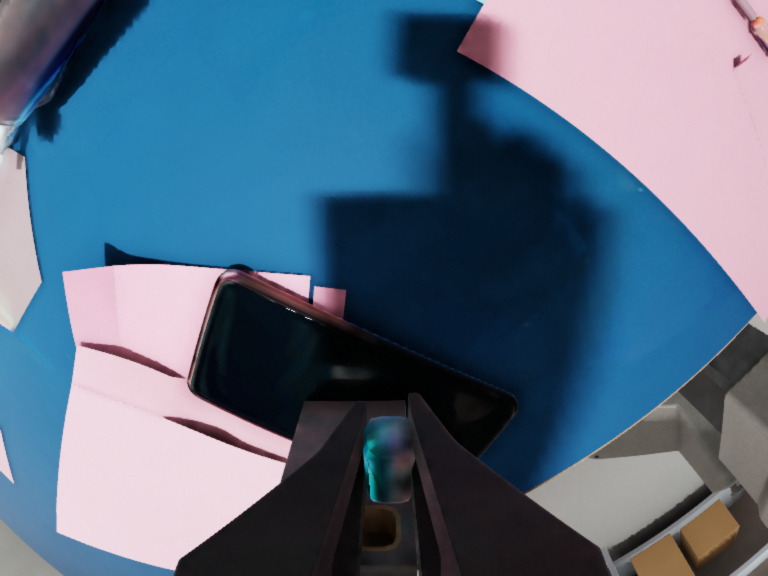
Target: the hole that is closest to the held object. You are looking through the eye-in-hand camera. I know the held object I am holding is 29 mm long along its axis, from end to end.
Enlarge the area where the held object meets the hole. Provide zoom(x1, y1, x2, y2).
zoom(260, 356, 480, 576)
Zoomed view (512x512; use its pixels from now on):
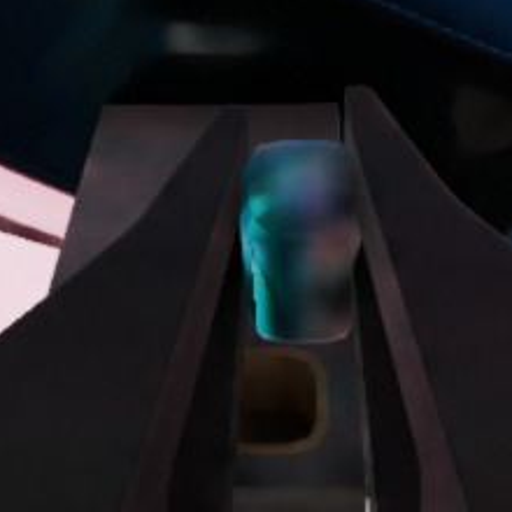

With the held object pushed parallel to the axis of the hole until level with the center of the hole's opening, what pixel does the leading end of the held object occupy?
(305, 370)

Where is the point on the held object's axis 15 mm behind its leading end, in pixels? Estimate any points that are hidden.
(302, 243)

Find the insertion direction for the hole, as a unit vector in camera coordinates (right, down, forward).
[0.03, 0.94, 0.33]

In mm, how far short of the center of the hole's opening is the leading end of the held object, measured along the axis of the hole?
15.4 mm

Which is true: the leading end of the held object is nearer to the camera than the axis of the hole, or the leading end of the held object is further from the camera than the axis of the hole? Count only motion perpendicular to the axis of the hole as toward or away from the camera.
Further

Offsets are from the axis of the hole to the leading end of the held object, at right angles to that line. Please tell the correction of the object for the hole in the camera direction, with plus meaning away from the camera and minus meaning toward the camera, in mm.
-4.8 mm

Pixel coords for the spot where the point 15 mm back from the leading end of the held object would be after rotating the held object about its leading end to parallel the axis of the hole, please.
(301, 236)

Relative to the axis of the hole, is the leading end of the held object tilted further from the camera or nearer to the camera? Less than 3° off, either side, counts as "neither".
Further

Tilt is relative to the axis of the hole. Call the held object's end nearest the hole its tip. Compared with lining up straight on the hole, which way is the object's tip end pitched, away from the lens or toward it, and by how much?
Away from the lens, 4°

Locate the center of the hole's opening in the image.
(263, 398)

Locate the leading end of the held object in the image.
(303, 309)

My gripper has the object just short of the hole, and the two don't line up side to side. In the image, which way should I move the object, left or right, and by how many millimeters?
Left, 6.2 mm

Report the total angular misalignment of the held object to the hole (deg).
4
